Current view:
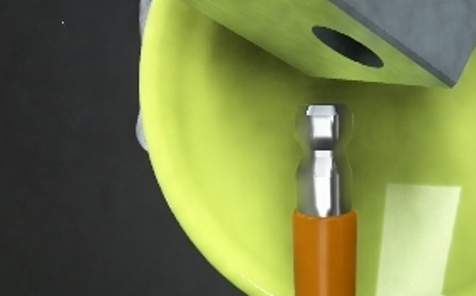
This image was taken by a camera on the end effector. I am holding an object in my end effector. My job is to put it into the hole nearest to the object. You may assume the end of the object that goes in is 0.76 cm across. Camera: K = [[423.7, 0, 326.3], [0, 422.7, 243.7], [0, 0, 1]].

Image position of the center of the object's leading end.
(323,103)
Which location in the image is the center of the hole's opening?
(347,47)
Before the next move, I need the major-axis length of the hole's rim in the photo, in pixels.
81
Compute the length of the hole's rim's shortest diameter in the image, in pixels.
20
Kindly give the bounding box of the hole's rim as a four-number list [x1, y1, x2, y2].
[311, 25, 383, 68]
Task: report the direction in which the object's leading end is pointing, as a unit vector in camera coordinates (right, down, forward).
[0.00, -0.94, -0.33]
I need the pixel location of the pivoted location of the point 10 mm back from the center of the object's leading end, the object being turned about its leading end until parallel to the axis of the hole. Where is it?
(284,188)
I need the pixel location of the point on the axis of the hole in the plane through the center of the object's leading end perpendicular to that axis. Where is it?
(322,102)
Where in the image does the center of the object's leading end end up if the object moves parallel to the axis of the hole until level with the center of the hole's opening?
(348,49)
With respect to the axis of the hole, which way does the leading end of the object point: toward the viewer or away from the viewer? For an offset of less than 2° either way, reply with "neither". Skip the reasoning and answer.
Toward
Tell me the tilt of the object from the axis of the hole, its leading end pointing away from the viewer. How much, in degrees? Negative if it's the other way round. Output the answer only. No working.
-6.7
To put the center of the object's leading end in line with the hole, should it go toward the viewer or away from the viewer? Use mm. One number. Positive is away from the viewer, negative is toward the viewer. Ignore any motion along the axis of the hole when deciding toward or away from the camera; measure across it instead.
-1
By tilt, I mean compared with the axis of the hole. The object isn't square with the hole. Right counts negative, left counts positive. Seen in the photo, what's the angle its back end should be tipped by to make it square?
25.9°
